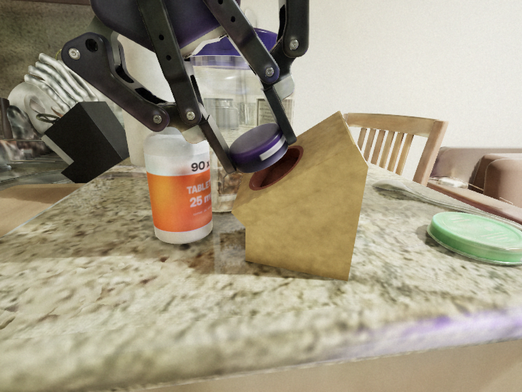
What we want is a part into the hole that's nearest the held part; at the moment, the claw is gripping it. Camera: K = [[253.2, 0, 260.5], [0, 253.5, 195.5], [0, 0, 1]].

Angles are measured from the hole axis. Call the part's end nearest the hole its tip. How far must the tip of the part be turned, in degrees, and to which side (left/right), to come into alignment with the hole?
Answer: 9 degrees, right
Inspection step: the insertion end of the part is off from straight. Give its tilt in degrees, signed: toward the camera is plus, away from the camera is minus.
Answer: -7°
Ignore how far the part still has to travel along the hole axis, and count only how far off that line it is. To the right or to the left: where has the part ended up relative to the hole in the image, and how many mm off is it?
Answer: To the left, 2.1 mm
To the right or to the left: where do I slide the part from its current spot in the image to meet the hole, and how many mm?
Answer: To the right, 2.1 mm
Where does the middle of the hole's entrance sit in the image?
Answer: [275, 167]
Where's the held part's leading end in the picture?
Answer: [262, 155]
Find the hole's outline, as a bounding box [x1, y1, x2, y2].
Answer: [252, 148, 299, 187]
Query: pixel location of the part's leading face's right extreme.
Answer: [287, 141]
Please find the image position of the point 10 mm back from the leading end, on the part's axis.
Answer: [256, 143]
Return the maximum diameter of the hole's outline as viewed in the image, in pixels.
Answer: 58 px
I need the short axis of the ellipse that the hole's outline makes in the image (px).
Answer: 21 px
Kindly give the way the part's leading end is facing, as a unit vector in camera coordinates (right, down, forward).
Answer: [0.43, 0.73, 0.53]
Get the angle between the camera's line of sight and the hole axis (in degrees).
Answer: 69°
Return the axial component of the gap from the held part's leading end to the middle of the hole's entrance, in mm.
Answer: 12.9 mm
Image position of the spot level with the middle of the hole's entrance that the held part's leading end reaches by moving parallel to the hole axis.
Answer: [272, 169]
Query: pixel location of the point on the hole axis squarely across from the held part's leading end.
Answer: [264, 153]
